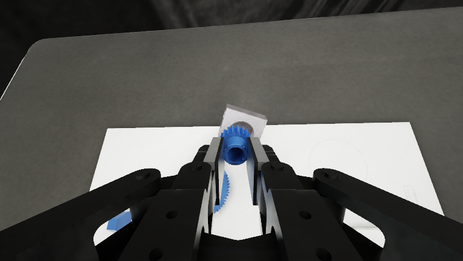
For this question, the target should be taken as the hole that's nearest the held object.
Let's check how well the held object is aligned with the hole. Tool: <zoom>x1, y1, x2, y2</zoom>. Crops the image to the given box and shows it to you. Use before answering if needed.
<zoom>190, 90, 290, 190</zoom>
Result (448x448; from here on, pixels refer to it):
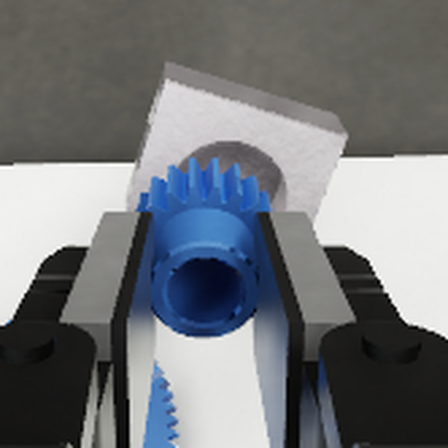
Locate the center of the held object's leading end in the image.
[203, 222]
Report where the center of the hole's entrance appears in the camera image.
[227, 198]
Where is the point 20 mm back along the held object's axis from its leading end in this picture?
[205, 291]
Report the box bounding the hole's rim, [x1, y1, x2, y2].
[167, 140, 287, 252]
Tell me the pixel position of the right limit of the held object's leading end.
[274, 216]
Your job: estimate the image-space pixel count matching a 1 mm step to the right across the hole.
5.1
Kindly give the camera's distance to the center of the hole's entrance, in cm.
15.5 cm
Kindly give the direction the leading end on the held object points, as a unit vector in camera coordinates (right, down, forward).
[0.01, -0.42, 0.91]
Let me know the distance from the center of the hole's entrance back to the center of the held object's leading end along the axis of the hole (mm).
28 mm
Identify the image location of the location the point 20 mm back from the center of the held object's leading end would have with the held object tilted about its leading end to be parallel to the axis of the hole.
[206, 282]
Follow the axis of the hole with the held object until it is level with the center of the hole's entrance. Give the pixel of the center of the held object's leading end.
[201, 162]
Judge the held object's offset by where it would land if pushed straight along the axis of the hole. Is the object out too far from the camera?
No
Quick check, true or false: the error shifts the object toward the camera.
True
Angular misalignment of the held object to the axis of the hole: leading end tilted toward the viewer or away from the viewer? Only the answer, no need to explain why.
Toward
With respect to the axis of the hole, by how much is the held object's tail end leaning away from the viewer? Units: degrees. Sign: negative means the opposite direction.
4
